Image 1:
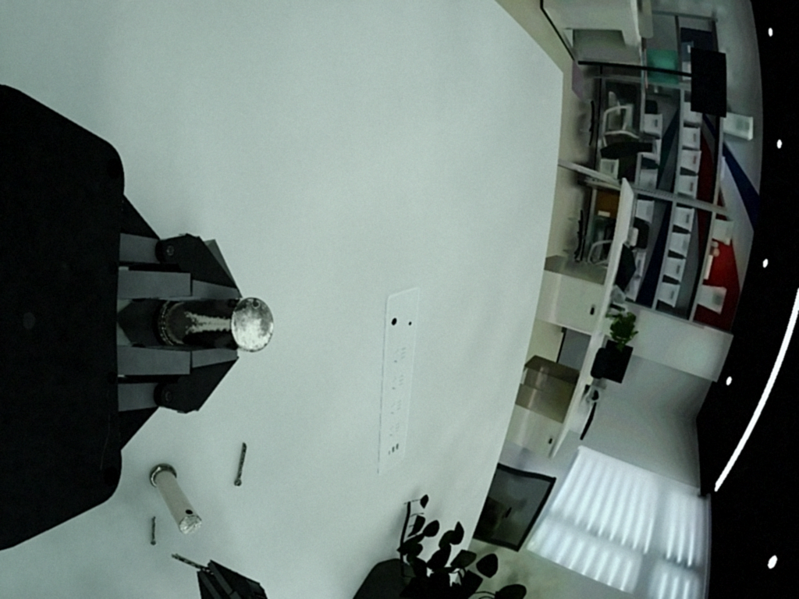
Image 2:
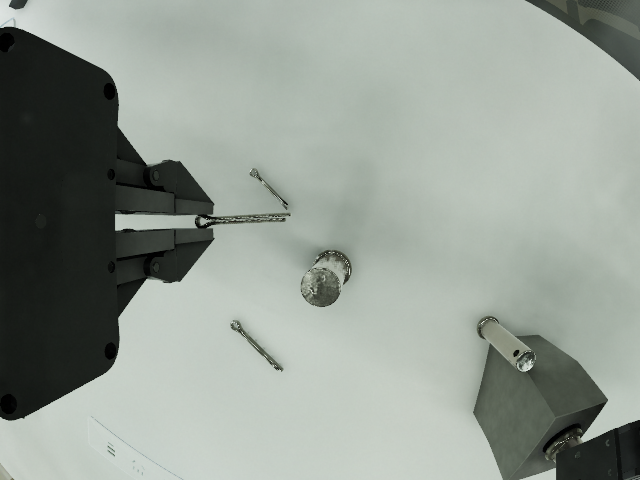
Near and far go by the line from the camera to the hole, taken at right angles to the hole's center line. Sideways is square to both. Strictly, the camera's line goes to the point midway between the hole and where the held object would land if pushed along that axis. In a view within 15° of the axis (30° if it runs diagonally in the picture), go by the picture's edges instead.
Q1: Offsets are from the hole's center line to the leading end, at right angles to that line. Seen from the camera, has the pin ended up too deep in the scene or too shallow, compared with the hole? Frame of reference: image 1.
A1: Too deep
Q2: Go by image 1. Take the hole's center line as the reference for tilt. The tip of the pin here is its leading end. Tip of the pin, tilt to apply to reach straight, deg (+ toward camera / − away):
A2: 4°
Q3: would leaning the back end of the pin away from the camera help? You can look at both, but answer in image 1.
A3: yes
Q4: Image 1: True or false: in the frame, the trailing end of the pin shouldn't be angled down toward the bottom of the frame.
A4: False
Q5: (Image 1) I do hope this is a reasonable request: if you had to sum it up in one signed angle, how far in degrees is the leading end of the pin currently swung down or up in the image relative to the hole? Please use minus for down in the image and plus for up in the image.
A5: -3°
